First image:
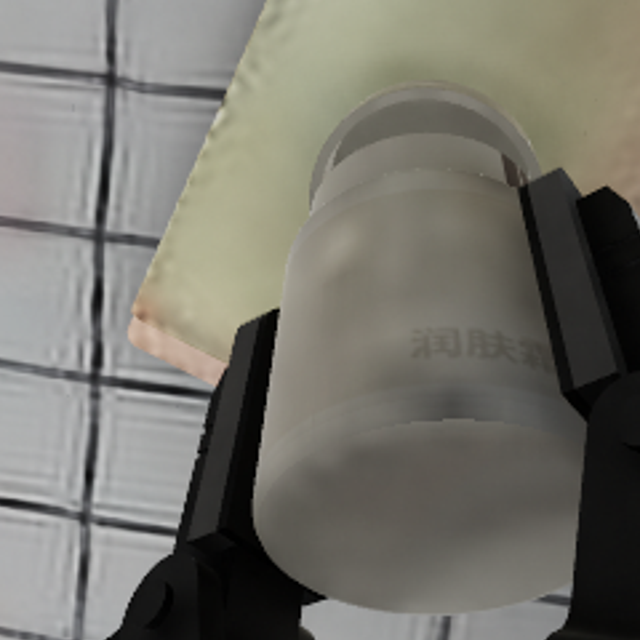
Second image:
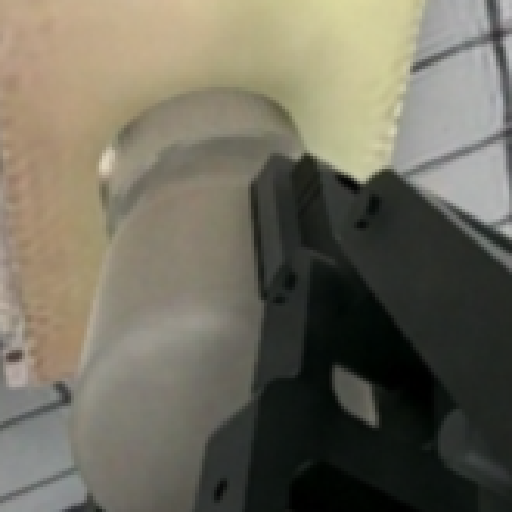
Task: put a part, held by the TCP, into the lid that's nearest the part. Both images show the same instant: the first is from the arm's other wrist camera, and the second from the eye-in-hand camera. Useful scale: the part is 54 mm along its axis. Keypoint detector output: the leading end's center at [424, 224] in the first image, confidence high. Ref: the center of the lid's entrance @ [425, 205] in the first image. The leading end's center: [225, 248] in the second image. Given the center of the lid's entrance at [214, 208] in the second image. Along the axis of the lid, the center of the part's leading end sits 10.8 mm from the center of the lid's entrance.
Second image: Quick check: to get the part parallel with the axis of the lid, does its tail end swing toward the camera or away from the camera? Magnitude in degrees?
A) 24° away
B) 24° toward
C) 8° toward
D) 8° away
A
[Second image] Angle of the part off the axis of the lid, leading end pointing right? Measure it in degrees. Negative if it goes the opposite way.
11
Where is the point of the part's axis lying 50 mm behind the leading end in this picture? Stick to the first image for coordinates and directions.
[442, 503]
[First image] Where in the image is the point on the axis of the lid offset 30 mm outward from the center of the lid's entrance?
[414, 263]
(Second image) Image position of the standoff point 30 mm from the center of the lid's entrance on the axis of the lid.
[254, 329]
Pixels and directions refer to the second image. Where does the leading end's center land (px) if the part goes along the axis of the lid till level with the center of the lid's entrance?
[212, 208]
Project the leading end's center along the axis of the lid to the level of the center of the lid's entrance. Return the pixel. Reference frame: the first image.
[427, 206]
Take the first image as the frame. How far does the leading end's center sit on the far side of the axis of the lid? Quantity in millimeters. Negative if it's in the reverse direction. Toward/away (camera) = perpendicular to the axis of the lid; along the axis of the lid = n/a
0.1
